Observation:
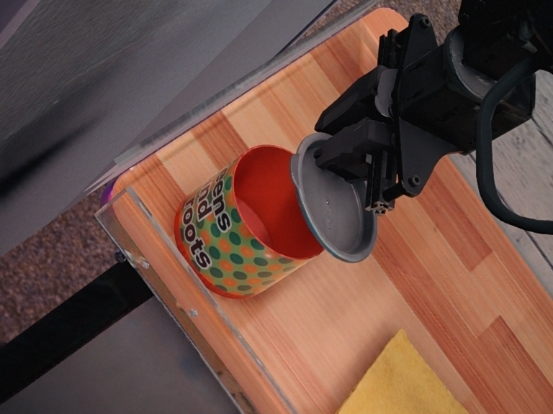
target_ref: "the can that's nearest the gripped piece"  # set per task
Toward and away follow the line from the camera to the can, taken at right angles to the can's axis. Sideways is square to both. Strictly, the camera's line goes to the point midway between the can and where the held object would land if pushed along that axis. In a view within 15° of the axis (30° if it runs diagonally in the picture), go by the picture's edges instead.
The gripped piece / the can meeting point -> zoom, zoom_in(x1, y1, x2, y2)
zoom_in(140, 70, 390, 320)
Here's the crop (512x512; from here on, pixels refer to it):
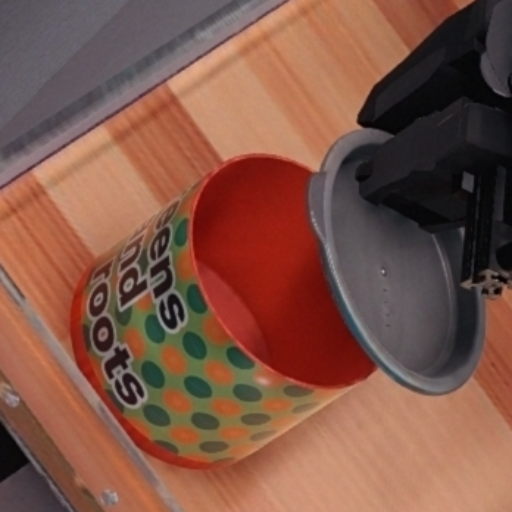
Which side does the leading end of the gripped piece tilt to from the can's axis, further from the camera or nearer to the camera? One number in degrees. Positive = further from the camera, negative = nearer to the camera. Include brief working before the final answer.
If it were straight, the gripped piece would be seen about 47° from end-on
It's seen about 59° from end-on
Its rear end leans 59 - 47 = 12° further from the camera, so its leading end points nearer to the camera
Answer: -12
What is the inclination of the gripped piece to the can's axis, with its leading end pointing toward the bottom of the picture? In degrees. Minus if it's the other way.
-12
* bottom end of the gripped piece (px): (383, 268)
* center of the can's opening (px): (295, 269)
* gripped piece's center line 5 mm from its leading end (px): (400, 262)
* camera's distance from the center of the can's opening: 81.5 cm
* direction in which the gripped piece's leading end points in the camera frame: [-0.78, 0.30, 0.54]
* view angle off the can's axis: 46 degrees
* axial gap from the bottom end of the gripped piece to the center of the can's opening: 28.8 mm
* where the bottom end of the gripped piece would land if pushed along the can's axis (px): (311, 317)
